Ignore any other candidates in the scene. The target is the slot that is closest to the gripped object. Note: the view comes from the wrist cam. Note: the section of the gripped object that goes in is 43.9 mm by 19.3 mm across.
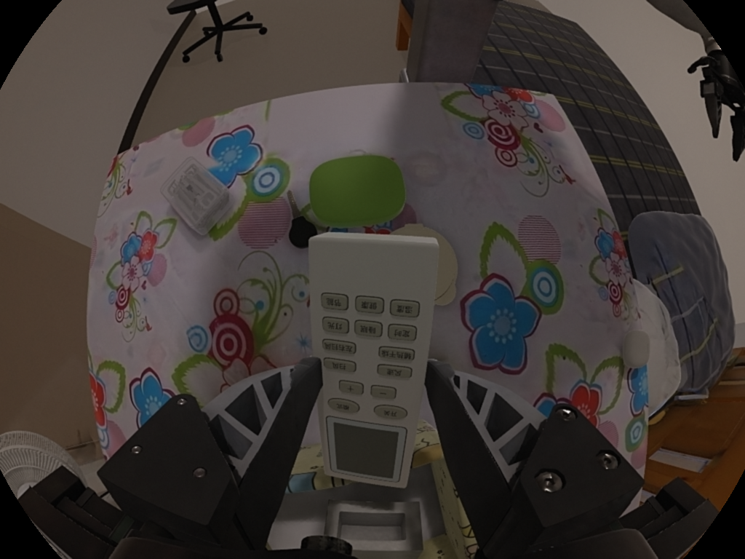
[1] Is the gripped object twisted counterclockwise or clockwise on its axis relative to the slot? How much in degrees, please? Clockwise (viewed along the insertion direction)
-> 9° clockwise
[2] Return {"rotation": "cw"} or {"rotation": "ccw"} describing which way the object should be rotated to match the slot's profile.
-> {"rotation": "ccw"}
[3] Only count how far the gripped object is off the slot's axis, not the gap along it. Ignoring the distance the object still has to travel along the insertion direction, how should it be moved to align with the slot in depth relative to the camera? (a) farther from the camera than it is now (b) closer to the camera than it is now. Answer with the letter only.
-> b
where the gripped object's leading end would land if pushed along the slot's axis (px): (366, 517)
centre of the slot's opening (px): (371, 526)
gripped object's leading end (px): (367, 470)
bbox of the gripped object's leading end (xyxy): [324, 451, 409, 489]
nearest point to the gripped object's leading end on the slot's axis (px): (374, 481)
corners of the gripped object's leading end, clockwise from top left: (334, 451), (409, 463), (406, 489), (324, 475)
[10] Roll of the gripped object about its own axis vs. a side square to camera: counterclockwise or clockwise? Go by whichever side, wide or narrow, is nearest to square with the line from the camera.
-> clockwise
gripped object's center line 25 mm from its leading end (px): (368, 441)
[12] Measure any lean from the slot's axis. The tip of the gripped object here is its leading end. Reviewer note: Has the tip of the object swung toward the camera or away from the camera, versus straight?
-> The tip has swung 6° toward the camera.
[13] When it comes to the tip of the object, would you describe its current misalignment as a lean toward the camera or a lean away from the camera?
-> Toward
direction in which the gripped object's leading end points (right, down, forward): [-0.03, 0.96, 0.26]
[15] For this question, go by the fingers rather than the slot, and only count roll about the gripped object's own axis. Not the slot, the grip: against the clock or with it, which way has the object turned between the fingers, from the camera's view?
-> with
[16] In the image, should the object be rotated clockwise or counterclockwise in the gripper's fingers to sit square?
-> counterclockwise
